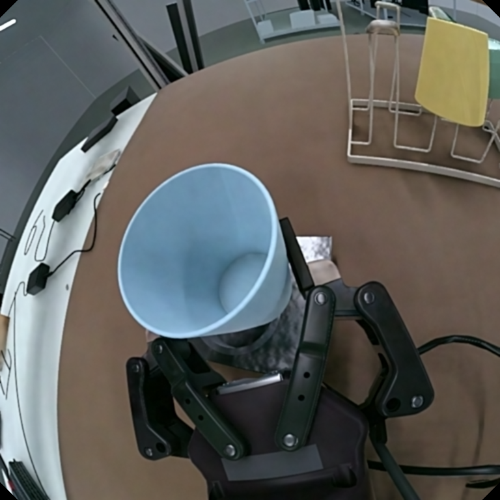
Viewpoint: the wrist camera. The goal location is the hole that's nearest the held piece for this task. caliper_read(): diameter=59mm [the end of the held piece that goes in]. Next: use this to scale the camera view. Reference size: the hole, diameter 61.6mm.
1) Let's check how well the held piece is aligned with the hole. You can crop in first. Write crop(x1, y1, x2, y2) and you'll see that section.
crop(90, 110, 340, 360)
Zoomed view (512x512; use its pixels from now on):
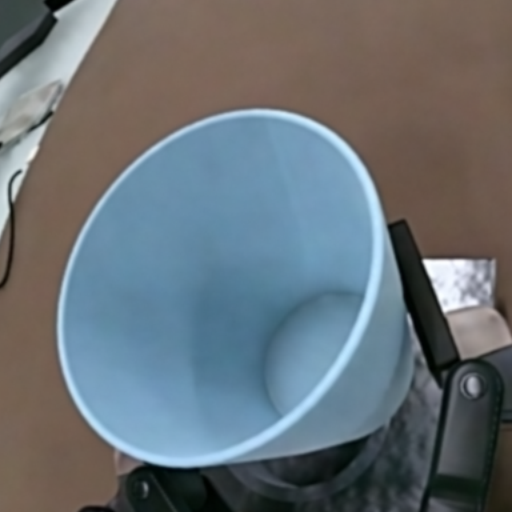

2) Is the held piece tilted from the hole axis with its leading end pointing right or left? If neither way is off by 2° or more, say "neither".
neither

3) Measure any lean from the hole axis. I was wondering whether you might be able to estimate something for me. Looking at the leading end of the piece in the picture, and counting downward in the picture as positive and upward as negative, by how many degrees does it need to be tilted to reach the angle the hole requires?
+3.2°

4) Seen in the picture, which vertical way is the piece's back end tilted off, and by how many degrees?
Down, 3.2°

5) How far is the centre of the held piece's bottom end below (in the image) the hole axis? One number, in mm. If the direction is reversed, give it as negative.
-10.6
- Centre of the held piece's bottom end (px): [335, 364]
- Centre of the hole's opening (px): [294, 405]
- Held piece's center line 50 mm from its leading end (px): [270, 322]
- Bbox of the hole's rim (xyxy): [223, 327, 376, 486]
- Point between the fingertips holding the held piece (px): [265, 273]
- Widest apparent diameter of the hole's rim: 163 px
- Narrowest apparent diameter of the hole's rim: 149 px
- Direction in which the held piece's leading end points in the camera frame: [0.34, 0.35, 0.87]
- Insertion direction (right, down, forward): [0.34, 0.40, 0.85]
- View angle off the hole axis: 26.1°
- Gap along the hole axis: 11.1 mm
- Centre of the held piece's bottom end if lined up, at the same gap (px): [282, 398]
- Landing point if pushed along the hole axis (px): [345, 372]
